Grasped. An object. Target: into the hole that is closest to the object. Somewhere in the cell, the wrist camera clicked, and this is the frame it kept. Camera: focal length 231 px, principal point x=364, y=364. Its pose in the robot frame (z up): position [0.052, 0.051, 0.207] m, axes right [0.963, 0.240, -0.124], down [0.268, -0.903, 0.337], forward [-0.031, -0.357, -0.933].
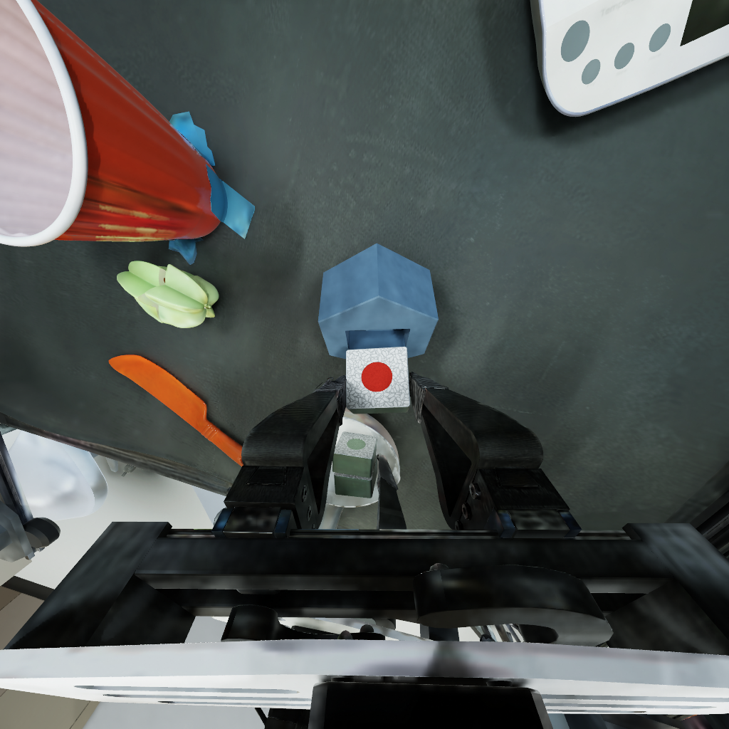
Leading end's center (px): x=377, y=354
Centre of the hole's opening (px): x=377, y=340
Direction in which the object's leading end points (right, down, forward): [0.00, -0.94, 0.35]
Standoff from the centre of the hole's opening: 8.0 mm
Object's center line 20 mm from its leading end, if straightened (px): x=378, y=382
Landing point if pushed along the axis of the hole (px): x=376, y=344
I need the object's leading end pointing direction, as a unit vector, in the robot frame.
[-0.26, 0.72, -0.64]
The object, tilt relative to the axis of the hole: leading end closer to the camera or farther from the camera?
Closer
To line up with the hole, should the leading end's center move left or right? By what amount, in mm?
0.3 mm right
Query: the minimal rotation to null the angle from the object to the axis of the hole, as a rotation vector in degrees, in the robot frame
[-6, -1, 1]
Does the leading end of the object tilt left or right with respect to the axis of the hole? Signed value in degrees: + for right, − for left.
1
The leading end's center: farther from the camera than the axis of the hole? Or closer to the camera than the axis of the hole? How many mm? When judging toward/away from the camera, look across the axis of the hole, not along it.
5.2 mm farther
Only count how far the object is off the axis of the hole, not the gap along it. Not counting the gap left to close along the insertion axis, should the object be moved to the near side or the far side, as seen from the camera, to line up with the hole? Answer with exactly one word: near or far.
near
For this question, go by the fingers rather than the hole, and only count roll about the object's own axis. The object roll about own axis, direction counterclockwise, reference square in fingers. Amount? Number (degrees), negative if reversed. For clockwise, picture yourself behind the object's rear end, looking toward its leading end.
6
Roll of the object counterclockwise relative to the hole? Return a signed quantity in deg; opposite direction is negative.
5
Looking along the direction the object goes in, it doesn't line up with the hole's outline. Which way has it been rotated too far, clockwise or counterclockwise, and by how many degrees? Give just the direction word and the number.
counterclockwise 5
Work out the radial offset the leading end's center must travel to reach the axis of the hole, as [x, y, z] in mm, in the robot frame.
[-0.5, 3.8, 3.6]
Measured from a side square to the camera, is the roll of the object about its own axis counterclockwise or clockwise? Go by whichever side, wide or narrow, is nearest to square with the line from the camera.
Counterclockwise
